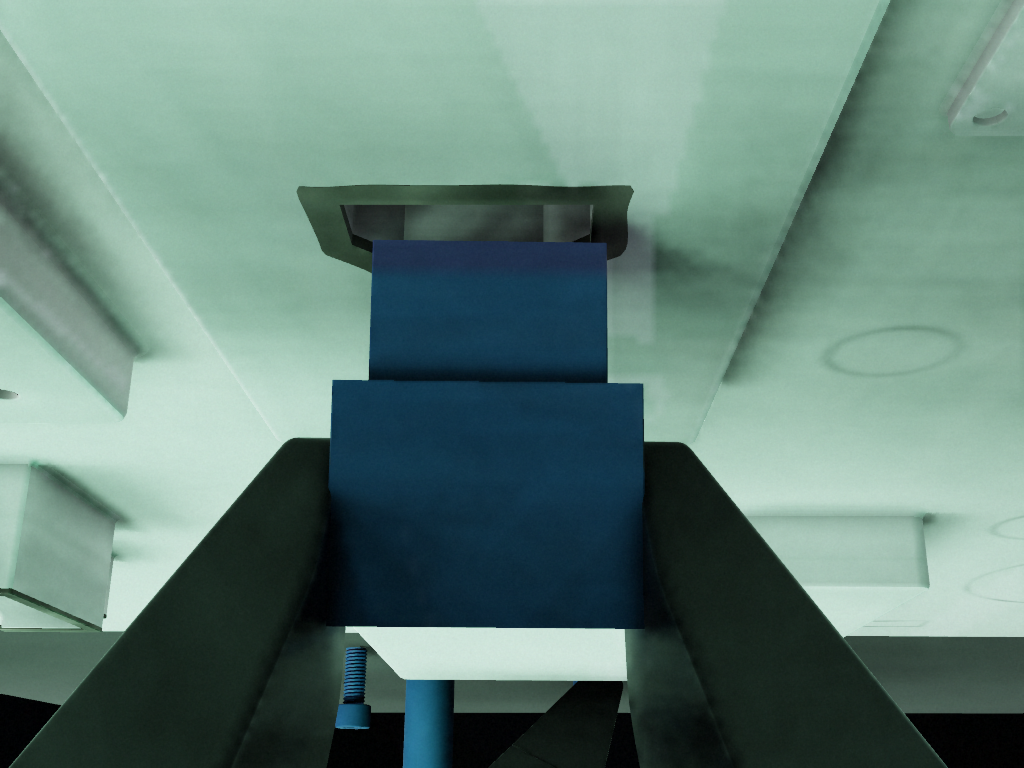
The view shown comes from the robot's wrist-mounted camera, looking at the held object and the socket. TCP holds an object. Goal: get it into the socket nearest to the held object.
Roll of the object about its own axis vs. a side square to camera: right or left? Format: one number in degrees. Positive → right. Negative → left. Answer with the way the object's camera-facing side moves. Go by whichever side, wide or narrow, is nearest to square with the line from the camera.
0
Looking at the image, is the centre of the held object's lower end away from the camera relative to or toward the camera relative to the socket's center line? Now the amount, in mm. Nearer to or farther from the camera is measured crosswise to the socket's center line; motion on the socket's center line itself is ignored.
toward, 2.0 mm
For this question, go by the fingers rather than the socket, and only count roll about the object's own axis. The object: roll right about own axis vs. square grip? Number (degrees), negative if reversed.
0
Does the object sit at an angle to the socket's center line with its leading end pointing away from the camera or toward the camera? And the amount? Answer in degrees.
toward, 10°
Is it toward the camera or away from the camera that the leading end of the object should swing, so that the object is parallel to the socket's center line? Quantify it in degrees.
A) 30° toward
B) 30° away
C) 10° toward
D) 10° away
D
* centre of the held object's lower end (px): (490, 256)
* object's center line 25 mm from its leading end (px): (485, 601)
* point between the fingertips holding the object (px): (508, 466)
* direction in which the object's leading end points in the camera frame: [0.01, -0.98, 0.18]
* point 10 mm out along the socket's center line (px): (464, 358)
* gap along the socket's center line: 2.7 mm
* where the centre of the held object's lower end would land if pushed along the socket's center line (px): (490, 224)
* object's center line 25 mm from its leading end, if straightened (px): (484, 595)
